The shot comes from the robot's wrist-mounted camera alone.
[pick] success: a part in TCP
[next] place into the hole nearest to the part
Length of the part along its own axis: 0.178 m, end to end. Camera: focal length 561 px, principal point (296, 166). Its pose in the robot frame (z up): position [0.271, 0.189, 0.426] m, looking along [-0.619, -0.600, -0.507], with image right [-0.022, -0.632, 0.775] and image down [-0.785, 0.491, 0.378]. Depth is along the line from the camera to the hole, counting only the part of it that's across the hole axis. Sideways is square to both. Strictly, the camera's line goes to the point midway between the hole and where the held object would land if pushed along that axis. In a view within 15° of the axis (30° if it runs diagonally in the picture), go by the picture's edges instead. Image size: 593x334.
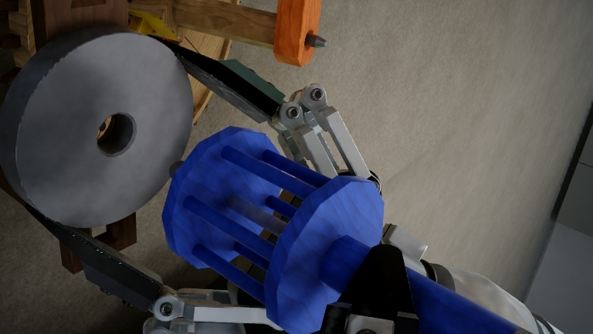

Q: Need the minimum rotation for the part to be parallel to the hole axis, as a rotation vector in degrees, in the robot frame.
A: [2, -3, 0]
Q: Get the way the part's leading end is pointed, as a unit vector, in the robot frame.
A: [-0.06, -0.04, -1.00]
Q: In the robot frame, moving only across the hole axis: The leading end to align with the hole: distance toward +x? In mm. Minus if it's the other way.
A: 2.3
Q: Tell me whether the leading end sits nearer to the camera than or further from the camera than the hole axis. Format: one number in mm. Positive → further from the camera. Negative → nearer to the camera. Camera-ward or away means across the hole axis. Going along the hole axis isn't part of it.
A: 2.7
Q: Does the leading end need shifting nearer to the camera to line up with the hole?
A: yes
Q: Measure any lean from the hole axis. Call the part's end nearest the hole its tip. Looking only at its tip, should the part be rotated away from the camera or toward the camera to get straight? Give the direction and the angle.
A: Toward the camera, 4°
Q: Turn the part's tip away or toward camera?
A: toward
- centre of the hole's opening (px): (117, 134)
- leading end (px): (173, 167)
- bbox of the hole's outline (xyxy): [97, 113, 135, 155]
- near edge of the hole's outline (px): (101, 125)
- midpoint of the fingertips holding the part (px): (385, 267)
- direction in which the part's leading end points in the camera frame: [-0.74, -0.35, 0.57]
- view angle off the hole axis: 42°
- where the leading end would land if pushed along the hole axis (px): (121, 137)
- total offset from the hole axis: 2.8 mm
